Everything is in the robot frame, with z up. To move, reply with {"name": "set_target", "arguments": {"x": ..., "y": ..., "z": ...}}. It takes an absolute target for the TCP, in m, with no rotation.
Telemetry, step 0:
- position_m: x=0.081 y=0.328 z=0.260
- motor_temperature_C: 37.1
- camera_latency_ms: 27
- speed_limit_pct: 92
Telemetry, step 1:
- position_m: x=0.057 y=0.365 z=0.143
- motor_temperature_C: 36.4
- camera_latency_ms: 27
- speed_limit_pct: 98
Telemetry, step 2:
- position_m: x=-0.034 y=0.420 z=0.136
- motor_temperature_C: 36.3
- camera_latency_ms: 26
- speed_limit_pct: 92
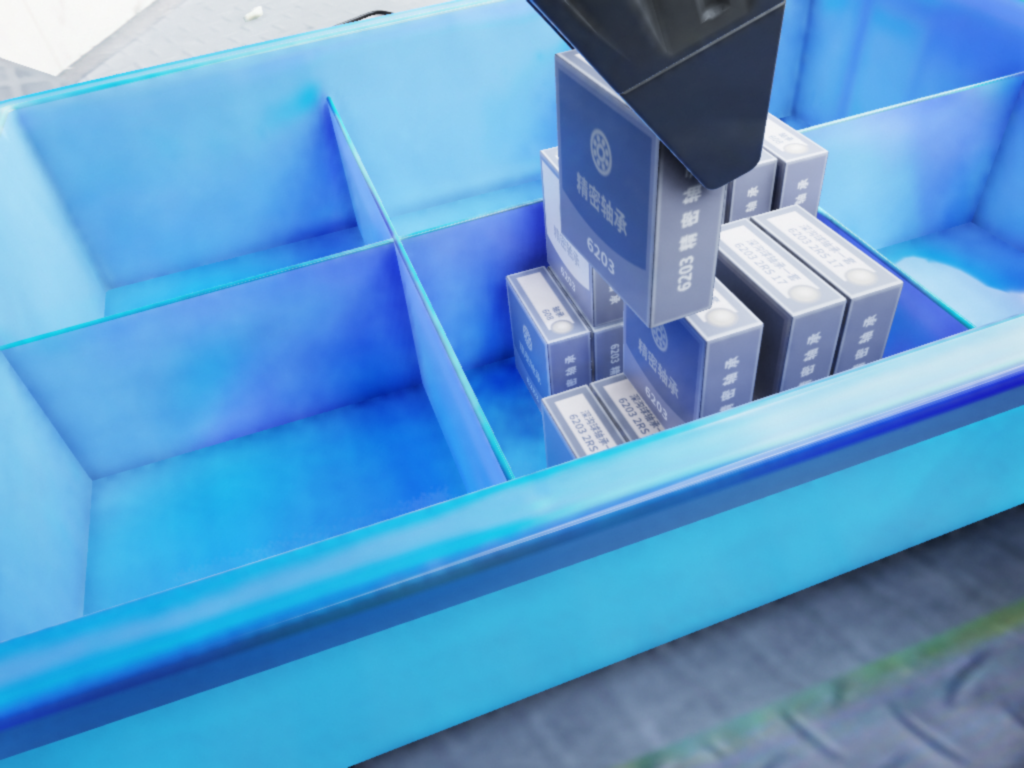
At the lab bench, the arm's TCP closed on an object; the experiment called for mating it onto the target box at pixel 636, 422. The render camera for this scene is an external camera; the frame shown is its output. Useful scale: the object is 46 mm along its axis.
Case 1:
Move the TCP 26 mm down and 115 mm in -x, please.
{"name": "set_target", "arguments": {"x": -0.149, "y": 0.420, "z": 0.110}}

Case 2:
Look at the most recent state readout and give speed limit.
92%

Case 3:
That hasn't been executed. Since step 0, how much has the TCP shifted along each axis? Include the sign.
x=-0.115 y=0.092 z=-0.124
